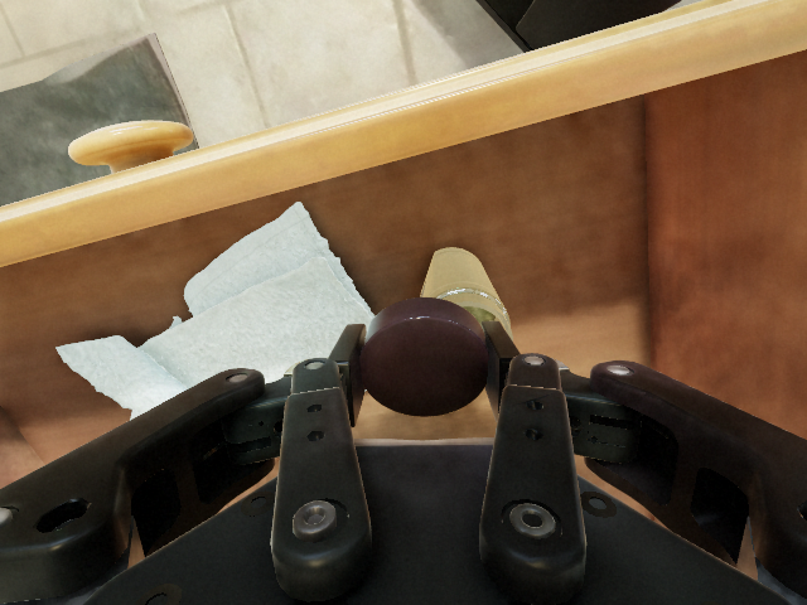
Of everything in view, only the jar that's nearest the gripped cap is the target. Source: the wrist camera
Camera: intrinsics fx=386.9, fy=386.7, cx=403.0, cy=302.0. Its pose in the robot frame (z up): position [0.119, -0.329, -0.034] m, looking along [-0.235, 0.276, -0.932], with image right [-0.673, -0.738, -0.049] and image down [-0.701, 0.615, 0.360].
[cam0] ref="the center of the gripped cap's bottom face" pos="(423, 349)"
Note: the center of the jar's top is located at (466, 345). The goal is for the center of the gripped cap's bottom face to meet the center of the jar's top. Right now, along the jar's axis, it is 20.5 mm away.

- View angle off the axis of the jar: 28 deg
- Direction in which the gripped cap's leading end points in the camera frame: [0.03, -0.53, 0.85]
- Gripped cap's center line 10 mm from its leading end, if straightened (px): (423, 363)
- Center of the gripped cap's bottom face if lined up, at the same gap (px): (471, 371)
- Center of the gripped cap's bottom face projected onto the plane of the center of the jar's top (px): (423, 325)
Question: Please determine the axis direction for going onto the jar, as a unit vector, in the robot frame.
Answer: [0.00, 0.00, -1.00]
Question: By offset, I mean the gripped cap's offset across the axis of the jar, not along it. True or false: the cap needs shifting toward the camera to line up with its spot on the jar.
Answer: False
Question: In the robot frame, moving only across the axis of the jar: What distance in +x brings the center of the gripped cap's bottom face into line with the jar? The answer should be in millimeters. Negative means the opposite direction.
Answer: -18
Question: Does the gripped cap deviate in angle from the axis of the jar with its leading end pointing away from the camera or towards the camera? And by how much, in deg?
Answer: Towards, 11 deg
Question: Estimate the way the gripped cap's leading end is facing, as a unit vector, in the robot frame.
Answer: [0.15, -0.11, -0.98]
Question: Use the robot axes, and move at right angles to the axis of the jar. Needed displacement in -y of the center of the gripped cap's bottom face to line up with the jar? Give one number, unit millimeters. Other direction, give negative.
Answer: 7
